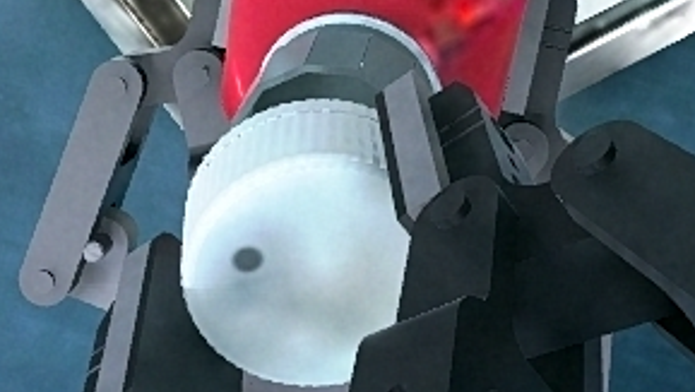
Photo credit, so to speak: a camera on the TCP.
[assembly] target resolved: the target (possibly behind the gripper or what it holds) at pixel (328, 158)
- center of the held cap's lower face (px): [316, 211]
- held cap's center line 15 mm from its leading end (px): [321, 267]
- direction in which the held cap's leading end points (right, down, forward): [-0.13, -0.36, 0.92]
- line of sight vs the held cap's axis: 33°
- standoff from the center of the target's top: 13 mm
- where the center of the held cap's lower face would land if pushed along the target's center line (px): [331, 167]
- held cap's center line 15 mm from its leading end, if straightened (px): [297, 268]
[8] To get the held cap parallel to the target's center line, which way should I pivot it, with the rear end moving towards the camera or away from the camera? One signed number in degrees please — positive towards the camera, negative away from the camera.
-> -5
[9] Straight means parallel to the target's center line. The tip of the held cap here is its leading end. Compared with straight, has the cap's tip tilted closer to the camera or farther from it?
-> Farther from the camera.
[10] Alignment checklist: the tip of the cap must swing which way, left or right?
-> right
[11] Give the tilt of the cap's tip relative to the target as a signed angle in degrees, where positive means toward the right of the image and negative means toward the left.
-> -13°
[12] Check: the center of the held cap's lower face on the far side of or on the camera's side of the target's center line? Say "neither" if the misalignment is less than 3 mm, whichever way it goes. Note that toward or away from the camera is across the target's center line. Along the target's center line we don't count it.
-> neither
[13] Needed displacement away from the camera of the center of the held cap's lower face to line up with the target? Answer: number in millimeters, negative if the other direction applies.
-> -2
